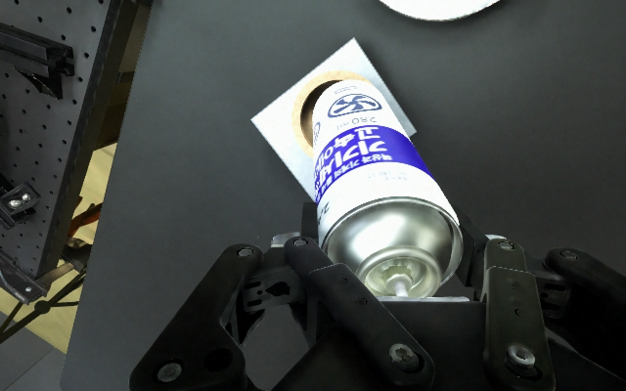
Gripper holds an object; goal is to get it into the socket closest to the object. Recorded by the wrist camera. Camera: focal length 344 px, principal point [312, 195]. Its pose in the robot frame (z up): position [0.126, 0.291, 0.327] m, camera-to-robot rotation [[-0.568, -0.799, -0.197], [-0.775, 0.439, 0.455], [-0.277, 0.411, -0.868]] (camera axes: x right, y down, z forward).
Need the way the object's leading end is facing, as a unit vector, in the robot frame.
[0.27, 0.16, -0.95]
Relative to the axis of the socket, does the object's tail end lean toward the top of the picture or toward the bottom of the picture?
down
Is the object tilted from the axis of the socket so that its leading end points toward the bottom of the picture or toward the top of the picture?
up
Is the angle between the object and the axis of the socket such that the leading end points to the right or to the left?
left
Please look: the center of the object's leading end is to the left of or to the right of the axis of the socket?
right
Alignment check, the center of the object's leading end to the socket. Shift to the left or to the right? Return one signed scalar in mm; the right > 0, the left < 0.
-8.7
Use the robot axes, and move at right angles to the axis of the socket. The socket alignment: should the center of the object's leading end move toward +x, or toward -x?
+x
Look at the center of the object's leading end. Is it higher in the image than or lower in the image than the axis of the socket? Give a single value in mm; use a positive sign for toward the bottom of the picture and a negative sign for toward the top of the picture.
-3.4
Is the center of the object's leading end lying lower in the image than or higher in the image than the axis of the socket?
higher
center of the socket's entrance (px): [338, 119]
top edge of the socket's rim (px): [339, 79]
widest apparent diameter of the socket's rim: 78 px
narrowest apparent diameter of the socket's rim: 76 px
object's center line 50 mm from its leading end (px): [356, 141]
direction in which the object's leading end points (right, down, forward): [-0.01, -0.54, 0.84]
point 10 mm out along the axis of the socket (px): [338, 120]
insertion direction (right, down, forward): [0.03, -0.26, 0.97]
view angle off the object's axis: 21°
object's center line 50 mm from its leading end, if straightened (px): [354, 118]
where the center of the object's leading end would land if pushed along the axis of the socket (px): [348, 115]
